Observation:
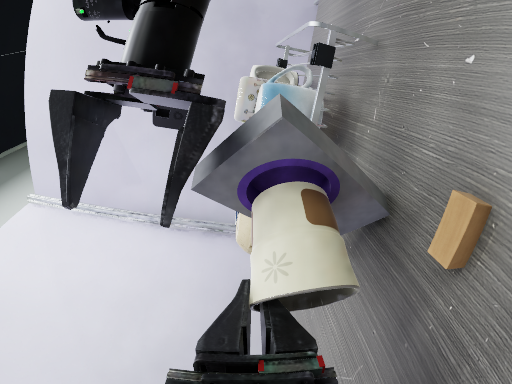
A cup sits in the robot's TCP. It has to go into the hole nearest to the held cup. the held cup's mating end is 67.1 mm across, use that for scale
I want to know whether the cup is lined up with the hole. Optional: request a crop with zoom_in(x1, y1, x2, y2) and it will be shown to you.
zoom_in(150, 110, 370, 330)
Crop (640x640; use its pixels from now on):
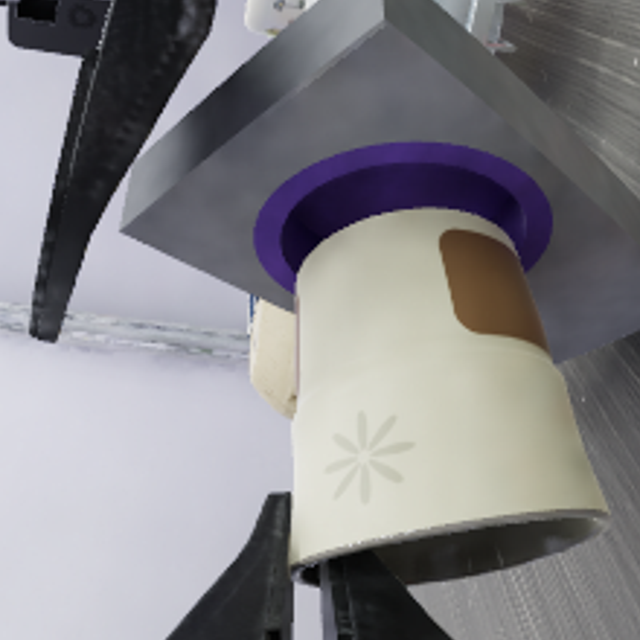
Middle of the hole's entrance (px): (404, 243)
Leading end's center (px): (407, 272)
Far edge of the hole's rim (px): (408, 305)
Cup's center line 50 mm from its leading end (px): (432, 433)
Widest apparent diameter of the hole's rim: 247 px
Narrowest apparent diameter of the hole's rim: 142 px
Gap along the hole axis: 0.0059 m
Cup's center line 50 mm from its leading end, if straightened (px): (418, 436)
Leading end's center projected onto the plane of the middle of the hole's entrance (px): (406, 255)
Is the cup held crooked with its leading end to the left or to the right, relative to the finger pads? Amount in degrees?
Left, 2°
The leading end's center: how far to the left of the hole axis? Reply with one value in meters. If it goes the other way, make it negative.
-0.0004
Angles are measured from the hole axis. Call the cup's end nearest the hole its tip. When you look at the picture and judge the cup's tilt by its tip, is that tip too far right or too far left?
The tip is too far left.
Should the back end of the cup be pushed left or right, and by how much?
Left, 4°
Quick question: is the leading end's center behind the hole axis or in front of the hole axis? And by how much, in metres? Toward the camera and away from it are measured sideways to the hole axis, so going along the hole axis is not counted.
Behind, 0.0063 m
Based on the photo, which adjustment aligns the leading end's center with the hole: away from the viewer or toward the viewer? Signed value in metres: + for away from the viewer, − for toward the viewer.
-0.0063
